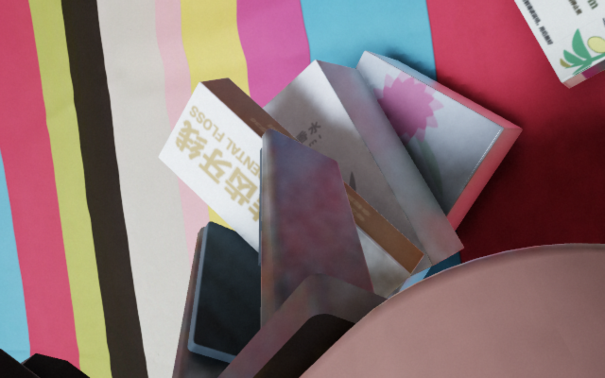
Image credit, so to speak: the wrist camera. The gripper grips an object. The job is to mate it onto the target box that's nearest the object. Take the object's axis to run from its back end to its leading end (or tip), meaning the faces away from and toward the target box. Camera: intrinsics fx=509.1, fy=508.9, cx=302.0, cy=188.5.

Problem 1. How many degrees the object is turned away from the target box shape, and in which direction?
14.4° counterclockwise
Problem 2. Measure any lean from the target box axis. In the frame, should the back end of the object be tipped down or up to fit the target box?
up
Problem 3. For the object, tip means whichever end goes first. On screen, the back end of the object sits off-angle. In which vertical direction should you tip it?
Up
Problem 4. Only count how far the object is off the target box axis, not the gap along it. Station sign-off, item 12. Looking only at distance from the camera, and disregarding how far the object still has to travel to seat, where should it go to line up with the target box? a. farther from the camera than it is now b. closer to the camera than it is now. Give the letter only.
a
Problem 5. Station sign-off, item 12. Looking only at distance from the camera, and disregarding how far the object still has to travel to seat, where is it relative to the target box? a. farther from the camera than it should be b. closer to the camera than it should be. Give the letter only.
b
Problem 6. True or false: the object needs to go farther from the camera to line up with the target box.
True
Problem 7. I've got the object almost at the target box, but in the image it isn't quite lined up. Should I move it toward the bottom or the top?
top
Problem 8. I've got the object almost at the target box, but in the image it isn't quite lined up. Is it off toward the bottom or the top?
bottom
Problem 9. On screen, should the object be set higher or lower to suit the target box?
higher
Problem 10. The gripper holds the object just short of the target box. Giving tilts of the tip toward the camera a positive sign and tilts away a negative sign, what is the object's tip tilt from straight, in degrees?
-5.5°
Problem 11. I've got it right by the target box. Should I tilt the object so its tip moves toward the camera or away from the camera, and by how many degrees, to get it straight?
Tip toward the camera, 5.5°
